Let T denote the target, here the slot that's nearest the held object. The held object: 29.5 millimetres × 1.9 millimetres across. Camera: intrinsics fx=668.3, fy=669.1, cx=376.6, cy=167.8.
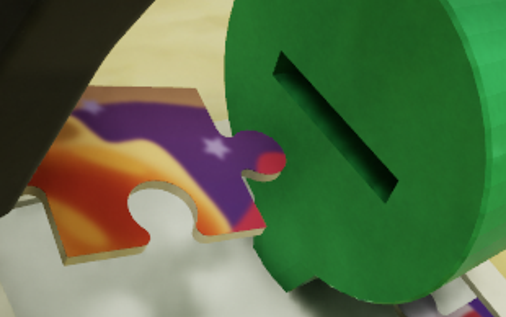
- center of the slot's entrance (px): (331, 124)
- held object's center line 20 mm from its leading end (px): (173, 160)
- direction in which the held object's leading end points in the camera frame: [0.72, -0.06, 0.69]
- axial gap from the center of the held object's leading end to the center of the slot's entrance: 6.6 mm
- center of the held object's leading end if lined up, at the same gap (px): (300, 132)
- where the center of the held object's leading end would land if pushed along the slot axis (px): (310, 145)
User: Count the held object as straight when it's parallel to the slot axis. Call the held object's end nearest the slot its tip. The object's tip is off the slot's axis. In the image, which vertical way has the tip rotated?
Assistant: Down
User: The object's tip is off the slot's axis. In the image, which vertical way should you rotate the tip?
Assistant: Up
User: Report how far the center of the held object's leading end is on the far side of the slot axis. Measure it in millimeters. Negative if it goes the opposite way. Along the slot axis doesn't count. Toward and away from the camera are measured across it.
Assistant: 7.4
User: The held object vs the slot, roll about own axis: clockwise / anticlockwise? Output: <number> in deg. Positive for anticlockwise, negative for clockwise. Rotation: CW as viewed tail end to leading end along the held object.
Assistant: -5.1
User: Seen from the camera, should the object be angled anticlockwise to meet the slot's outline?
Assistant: Yes
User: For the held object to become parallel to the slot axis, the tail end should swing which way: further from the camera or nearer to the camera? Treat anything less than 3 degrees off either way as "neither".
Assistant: neither
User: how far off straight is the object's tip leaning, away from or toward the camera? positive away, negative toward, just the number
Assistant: +2.0°
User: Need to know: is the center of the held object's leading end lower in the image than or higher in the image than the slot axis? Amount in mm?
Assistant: 2.5 mm lower
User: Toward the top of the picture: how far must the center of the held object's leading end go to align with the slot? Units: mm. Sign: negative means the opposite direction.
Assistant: 2.5
